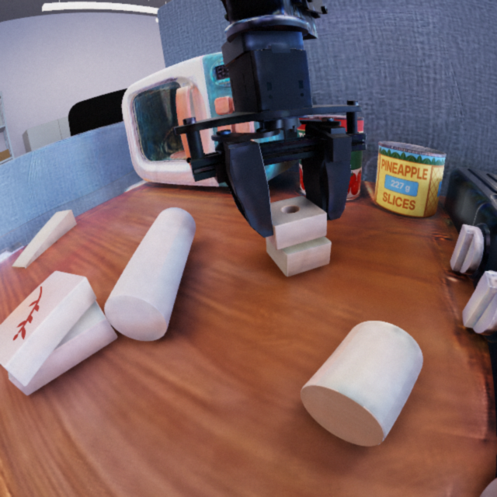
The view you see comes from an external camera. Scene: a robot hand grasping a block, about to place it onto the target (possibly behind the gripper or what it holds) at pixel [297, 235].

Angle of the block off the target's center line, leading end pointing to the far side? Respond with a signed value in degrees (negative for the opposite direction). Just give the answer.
1.8
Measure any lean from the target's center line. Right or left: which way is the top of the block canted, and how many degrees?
Left, 2.6 degrees
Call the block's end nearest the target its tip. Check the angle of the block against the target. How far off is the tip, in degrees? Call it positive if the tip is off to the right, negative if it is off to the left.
+2.6°
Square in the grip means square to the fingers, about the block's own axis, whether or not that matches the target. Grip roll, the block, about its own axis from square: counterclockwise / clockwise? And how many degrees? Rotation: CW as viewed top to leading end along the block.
0.9° clockwise
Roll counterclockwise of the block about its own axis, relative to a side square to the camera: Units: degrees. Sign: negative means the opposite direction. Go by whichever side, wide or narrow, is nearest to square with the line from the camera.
23.2
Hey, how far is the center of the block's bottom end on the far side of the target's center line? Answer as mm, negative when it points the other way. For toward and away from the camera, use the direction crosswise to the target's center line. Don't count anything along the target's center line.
1.7
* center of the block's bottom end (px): (291, 231)
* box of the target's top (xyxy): [264, 220, 332, 254]
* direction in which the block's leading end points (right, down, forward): [0.14, 0.83, 0.54]
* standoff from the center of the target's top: 2.2 mm
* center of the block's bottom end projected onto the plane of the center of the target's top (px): (291, 234)
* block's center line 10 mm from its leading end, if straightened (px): (291, 215)
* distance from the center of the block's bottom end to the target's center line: 3.9 mm
